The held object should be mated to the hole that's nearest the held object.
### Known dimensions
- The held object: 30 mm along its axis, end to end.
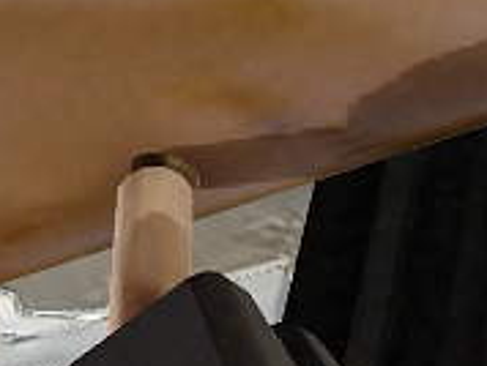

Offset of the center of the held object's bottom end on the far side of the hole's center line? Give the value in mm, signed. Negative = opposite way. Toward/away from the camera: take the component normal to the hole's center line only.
-0.4
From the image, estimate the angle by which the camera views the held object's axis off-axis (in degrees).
46°
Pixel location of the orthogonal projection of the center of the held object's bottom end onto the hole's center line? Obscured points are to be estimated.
(159, 191)
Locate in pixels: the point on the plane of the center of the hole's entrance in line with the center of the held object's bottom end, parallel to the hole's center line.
(161, 169)
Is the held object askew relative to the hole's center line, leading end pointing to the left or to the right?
left
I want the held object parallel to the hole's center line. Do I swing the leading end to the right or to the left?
right
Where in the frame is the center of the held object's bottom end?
(155, 188)
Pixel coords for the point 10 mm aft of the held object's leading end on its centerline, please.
(150, 290)
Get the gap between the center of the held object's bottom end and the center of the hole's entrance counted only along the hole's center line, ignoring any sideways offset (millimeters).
1.7 mm
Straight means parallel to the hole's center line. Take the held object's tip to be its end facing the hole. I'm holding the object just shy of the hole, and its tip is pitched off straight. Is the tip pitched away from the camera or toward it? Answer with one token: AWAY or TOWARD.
AWAY
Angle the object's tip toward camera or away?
toward
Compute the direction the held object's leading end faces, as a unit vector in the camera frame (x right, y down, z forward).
[0.02, -0.69, 0.73]
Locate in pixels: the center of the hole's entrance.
(164, 173)
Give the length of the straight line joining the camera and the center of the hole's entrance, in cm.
11.9 cm
